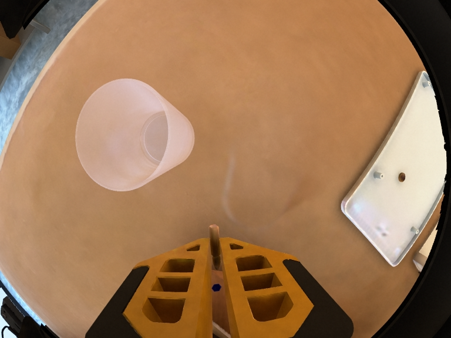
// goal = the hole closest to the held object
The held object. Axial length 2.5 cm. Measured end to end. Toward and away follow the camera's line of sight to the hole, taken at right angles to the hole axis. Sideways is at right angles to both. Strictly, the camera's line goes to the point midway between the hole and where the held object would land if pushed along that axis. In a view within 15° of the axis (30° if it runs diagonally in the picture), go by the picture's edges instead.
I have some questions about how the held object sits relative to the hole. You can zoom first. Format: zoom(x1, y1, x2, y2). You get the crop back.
zoom(170, 210, 280, 320)
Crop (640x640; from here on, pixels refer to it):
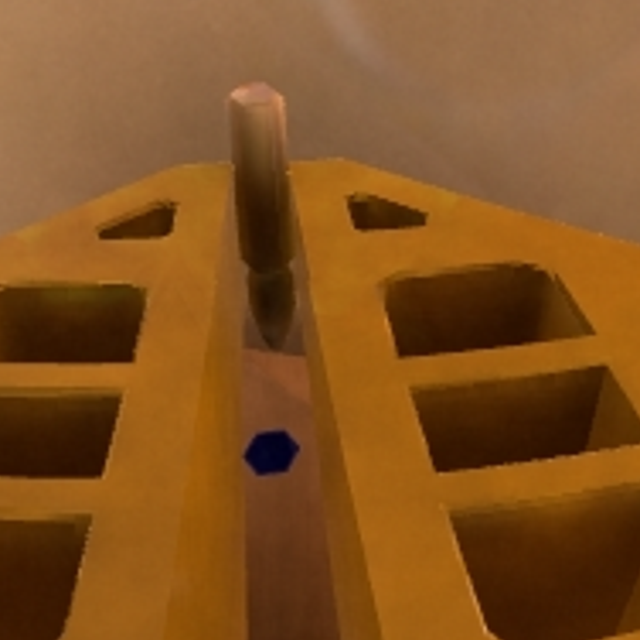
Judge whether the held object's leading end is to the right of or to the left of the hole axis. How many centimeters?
0.47 cm right
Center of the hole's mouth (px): (271, 452)
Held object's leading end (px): (276, 343)
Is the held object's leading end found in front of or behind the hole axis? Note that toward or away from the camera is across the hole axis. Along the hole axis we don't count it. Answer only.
In front
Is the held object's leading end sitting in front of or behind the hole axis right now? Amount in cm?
0.29 cm in front
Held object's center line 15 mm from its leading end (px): (262, 203)
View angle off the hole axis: 32 deg
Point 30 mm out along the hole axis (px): (185, 279)
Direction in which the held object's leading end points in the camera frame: [0.05, 0.97, 0.24]
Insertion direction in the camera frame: [0.20, 0.86, 0.47]
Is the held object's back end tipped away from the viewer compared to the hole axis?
Yes
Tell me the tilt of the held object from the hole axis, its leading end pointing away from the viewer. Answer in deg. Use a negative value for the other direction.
-11
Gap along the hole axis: 2.07 cm
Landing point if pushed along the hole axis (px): (325, 455)
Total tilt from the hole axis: 17 deg
